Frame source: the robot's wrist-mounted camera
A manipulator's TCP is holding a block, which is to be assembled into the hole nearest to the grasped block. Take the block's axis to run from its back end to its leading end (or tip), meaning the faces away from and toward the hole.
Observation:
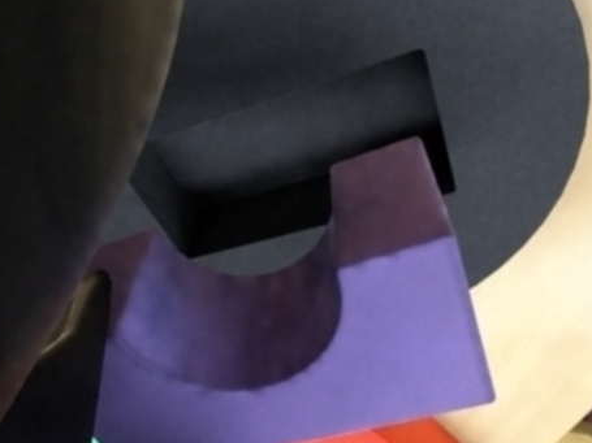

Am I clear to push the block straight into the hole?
Not yet. Swing the block's back end 13.3° farther from the camera, pivoting on its leading end. Then slide it straight in.
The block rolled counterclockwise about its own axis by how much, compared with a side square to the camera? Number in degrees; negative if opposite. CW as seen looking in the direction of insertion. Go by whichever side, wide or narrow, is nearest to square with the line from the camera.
26.5
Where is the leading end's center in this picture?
[270, 265]
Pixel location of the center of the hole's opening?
[282, 173]
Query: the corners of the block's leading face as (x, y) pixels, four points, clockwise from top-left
[87, 249], [419, 133], [458, 281], [162, 362]
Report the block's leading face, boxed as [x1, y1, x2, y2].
[87, 133, 458, 362]
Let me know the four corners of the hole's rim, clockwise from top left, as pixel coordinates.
[109, 155], [423, 46], [456, 191], [185, 260]
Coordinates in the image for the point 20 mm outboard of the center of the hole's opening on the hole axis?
[277, 227]
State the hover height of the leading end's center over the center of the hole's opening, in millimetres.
32 mm
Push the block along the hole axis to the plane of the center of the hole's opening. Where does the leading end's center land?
[280, 173]
